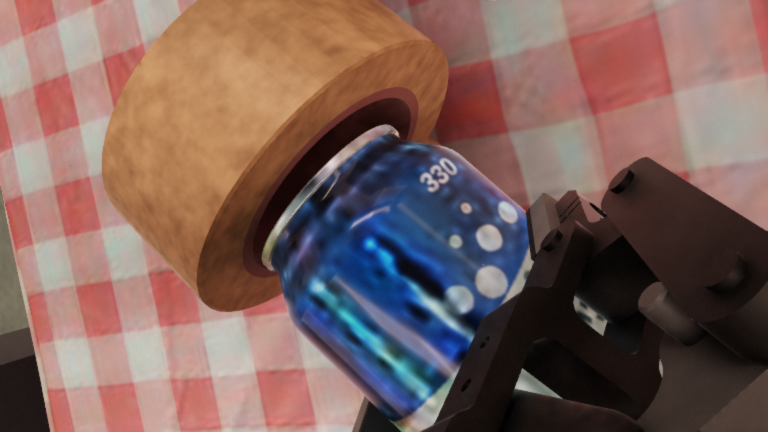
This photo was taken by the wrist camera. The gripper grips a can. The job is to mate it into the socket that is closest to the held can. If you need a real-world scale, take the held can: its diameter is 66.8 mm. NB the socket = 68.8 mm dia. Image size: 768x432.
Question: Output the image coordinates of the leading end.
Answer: [329, 196]
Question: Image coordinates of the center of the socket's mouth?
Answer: [336, 187]
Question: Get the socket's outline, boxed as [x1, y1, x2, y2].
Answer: [253, 98, 410, 268]
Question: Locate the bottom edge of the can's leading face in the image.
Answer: [266, 265]
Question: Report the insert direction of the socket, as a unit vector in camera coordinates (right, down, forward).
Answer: [-0.72, -0.64, 0.27]
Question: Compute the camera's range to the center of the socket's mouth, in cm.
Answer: 20.0 cm
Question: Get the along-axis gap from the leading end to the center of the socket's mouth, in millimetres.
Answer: 7 mm
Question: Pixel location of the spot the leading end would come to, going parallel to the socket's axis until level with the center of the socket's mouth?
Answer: [313, 182]
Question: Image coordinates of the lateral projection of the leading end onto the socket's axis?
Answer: [351, 200]
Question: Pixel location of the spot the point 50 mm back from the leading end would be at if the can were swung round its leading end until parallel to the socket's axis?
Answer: [459, 314]
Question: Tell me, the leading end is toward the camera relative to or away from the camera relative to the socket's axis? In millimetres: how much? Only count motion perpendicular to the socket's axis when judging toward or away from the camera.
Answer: Toward, 17 mm
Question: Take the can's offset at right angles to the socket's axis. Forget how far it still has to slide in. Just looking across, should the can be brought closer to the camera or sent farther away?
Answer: farther away
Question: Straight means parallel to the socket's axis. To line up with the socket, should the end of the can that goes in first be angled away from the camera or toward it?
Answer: away
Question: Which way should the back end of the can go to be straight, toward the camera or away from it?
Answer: Toward the camera, by 7°.
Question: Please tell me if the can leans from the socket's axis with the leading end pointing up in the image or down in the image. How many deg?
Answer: 0°
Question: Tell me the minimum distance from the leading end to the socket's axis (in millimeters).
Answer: 17 mm
